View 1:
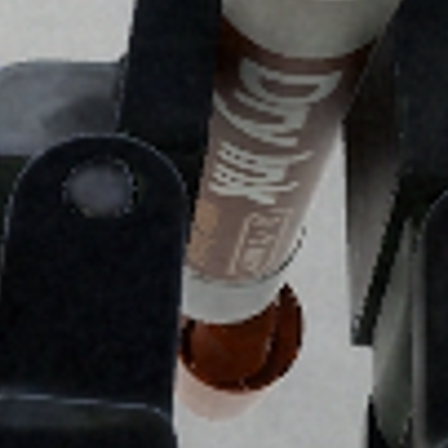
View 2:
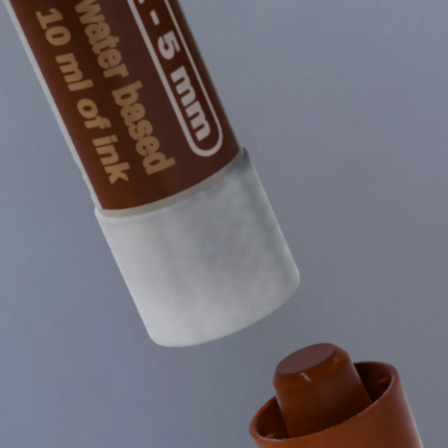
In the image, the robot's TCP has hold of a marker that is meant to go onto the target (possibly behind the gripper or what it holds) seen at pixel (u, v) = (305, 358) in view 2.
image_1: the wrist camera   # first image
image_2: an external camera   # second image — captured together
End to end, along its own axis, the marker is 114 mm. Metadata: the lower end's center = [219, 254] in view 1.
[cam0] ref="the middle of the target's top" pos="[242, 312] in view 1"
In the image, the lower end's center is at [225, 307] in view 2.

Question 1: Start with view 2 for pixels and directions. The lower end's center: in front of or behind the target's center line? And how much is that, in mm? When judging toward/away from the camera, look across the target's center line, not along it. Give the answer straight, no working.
Behind, 2.5 mm
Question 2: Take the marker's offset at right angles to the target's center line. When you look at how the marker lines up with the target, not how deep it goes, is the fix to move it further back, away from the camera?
No
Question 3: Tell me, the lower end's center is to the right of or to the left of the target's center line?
Left
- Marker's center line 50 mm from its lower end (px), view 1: [265, 105]
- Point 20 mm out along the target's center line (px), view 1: [261, 265]
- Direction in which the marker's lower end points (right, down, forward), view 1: [-0.18, 0.49, 0.86]
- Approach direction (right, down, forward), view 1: [-0.18, 0.50, 0.85]
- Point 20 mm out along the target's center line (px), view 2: [238, 201]
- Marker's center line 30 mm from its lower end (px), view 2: [121, 66]
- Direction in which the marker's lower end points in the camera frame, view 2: [0.32, 0.87, 0.37]
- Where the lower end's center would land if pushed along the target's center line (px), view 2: [253, 371]
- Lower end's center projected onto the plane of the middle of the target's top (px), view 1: [212, 274]
